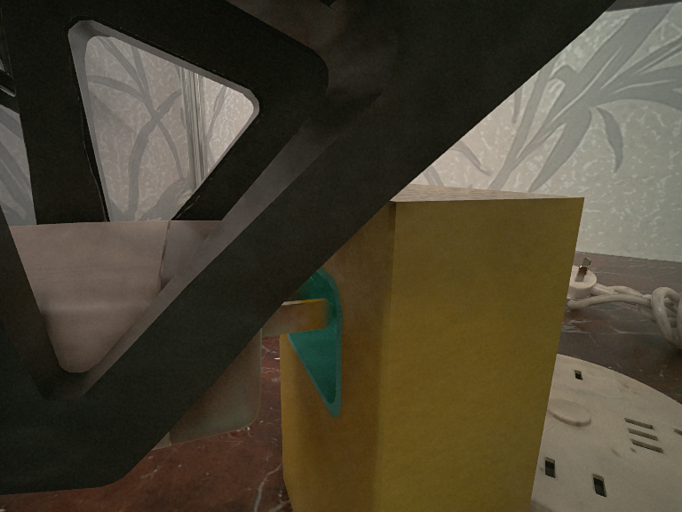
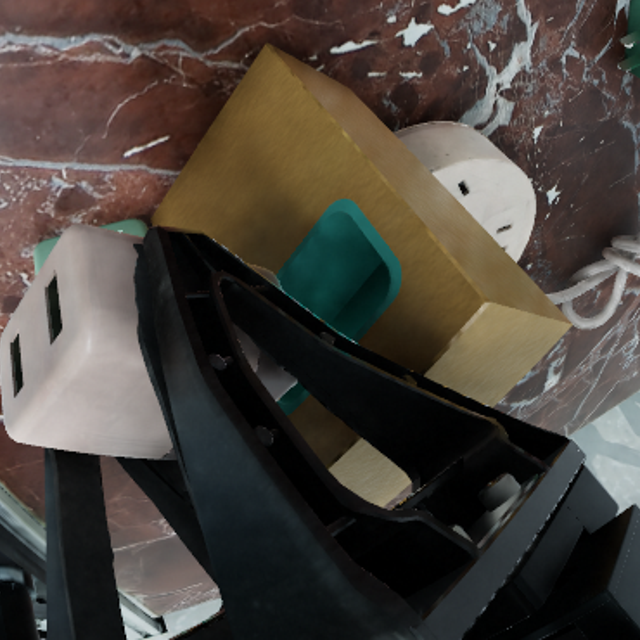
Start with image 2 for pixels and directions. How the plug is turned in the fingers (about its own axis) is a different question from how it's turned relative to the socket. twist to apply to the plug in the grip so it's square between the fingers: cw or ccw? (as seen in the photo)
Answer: ccw

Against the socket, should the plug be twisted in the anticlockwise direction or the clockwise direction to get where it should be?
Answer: anticlockwise

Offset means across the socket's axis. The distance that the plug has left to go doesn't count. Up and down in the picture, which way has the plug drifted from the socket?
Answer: Down

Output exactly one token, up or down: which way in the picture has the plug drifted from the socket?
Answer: down
